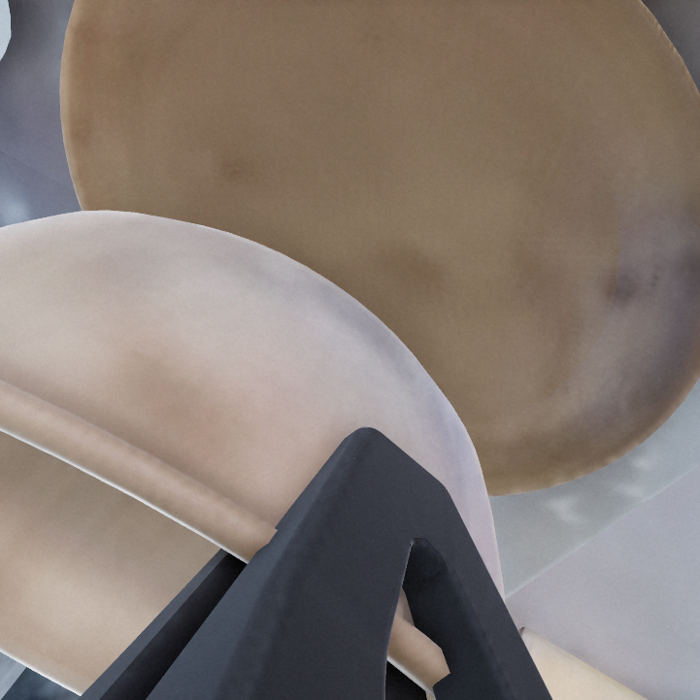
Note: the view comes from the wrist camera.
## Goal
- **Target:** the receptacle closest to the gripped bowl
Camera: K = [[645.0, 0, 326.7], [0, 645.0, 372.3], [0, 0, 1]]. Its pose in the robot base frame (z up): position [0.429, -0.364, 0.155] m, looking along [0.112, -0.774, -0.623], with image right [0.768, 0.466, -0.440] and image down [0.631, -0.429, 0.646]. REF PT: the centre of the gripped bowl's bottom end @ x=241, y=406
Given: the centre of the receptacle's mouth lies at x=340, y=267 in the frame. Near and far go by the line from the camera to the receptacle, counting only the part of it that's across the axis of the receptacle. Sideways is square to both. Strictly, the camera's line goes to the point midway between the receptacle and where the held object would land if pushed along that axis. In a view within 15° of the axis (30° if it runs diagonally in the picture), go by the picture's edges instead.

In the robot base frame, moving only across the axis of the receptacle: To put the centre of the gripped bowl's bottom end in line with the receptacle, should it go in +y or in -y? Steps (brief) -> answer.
Move right ≈ -1.4 mm, along [1.00, 0.04, 0.00]
Move away from the camera ≈ -34.6 mm, along [0.04, -1.00, 0.00]
y: -1.4 × 0.04 + -34.6 × -1.0 = 34.5 mm
=> +y
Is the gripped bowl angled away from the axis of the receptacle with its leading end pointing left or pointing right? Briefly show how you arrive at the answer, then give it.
Leading end at x=241, y=406
50 mm back along its center line: x=116, y=612
If it were straight, that would be at x=93, y=597
The difference has a component of 26.8 px right
At about 5.62 px/mm, that's 26.8 / 5.62 = 4.8 mm
Its tail end leans asin(4.8 / 50) = 6° that way, so its leading end points left
=> Left
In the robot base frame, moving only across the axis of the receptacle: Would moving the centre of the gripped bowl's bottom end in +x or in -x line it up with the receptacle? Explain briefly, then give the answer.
Move right ≈ -1.4 mm, along [1.00, 0.04, 0.00]
Move away from the camera ≈ -34.6 mm, along [0.04, -1.00, 0.00]
x: -1.4 × 1.0 + -34.6 × 0.04 = -2.8 mm
=> -x
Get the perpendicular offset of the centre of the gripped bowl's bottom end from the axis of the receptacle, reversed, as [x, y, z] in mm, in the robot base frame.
[-2.9, 34.5, 0.0]
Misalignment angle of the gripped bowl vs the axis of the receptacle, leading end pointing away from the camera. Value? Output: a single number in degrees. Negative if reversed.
-1
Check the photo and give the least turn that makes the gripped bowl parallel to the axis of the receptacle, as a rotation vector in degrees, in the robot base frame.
[0, -5, 0]
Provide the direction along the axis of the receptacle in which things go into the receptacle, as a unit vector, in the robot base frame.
[0.00, 0.00, -1.00]
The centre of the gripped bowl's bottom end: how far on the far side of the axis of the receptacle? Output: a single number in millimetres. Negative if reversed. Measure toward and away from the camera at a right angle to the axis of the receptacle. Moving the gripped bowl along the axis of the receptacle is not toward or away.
34.6
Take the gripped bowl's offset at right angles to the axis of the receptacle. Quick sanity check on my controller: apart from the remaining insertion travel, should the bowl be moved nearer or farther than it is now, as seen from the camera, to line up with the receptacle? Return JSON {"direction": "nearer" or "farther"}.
{"direction": "nearer"}
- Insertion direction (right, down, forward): [0.44, -0.65, 0.62]
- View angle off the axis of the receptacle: 43°
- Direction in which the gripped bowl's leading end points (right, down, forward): [0.37, -0.71, 0.61]
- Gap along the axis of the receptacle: 19.1 mm
